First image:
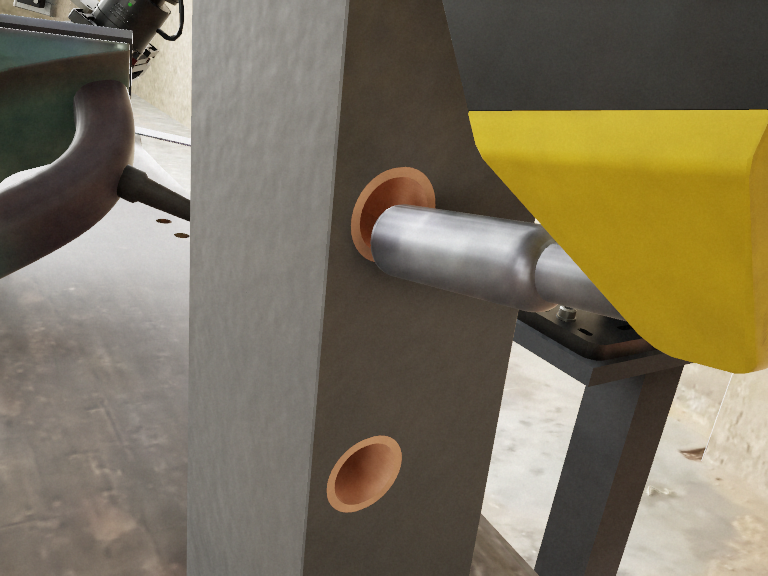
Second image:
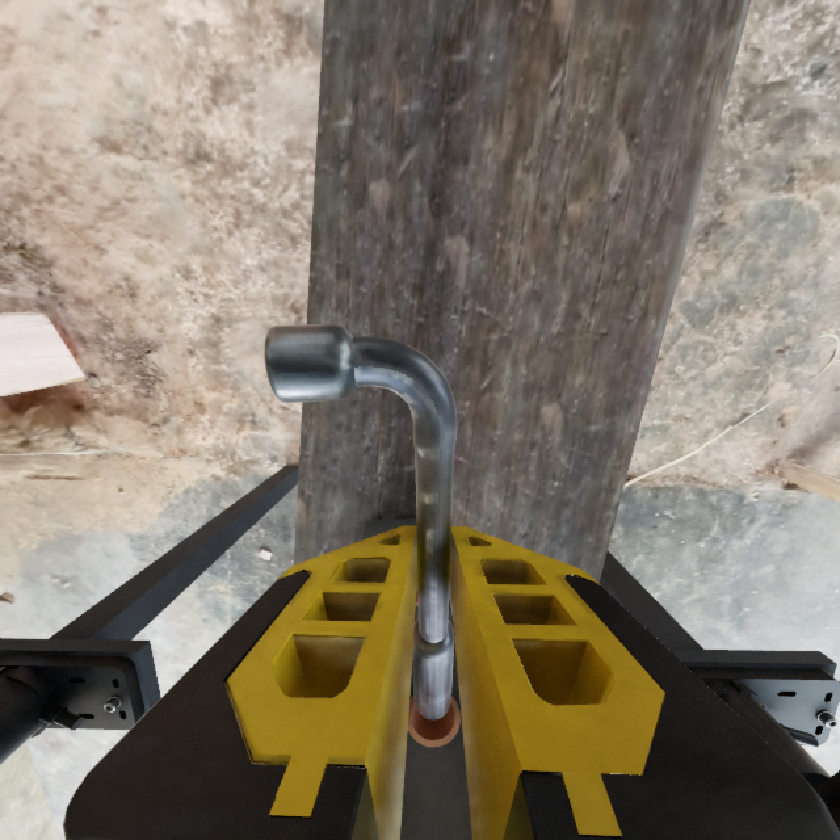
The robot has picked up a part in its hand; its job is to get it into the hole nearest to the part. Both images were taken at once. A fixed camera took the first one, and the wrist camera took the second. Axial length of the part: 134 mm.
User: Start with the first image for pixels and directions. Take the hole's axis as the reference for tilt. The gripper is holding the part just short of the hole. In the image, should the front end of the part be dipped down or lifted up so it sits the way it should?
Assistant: up
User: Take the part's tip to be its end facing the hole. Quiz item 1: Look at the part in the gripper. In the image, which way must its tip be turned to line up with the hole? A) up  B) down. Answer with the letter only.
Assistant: A
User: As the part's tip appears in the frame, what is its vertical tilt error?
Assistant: Tip tilted down
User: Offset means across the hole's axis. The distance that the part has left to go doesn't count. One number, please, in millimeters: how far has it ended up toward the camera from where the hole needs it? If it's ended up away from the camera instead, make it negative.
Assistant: -1.6 mm
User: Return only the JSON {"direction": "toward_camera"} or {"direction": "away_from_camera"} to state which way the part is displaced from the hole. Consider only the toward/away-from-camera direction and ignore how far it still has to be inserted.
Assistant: {"direction": "away_from_camera"}
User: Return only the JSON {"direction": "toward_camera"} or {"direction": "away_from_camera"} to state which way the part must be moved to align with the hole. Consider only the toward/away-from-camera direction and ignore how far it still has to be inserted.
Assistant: {"direction": "toward_camera"}
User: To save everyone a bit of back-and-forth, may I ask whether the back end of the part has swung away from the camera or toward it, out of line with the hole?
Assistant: Toward
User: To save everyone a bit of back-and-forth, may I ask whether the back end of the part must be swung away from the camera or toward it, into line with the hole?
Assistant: Away
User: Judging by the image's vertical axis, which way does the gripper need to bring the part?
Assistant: Up
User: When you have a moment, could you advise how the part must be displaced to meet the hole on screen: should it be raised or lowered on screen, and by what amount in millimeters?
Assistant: Raised, 3.7 mm
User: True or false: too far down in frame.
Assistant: True
